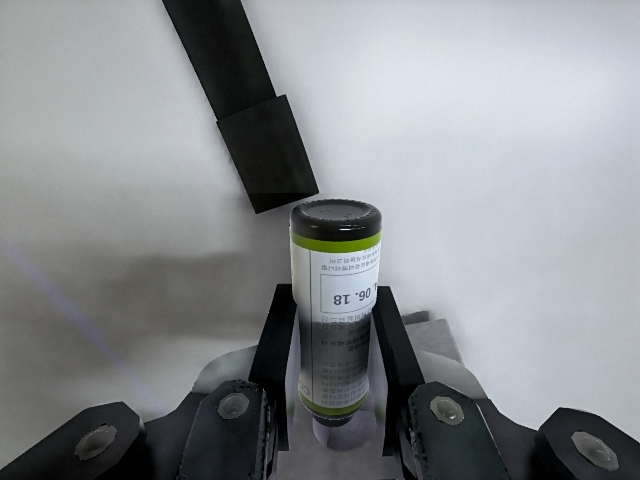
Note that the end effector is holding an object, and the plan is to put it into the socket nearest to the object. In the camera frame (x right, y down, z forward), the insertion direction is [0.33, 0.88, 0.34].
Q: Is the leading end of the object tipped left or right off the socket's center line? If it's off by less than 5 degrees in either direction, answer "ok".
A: left
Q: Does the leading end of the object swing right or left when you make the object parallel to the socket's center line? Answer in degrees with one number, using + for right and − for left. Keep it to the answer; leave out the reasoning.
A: 17.7
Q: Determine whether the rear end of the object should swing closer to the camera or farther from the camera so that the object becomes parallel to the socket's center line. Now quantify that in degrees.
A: farther, 7.0 degrees
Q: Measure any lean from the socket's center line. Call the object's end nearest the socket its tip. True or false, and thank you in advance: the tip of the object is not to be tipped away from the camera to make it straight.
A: True
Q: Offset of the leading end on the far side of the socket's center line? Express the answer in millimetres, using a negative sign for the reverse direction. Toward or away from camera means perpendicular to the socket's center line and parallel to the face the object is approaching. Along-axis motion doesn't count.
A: 1.2
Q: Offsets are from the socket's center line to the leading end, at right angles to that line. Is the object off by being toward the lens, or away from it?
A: Away from the lens, 1.2 mm.
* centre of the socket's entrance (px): (345, 413)
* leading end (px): (332, 404)
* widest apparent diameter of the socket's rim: 73 px
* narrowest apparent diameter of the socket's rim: 62 px
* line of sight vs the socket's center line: 40.1 degrees
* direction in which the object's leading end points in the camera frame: [0.00, 0.93, 0.38]
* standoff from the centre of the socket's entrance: 5.3 mm
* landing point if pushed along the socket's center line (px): (337, 415)
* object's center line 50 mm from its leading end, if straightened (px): (277, 284)
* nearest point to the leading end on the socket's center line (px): (341, 403)
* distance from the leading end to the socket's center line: 3.2 mm
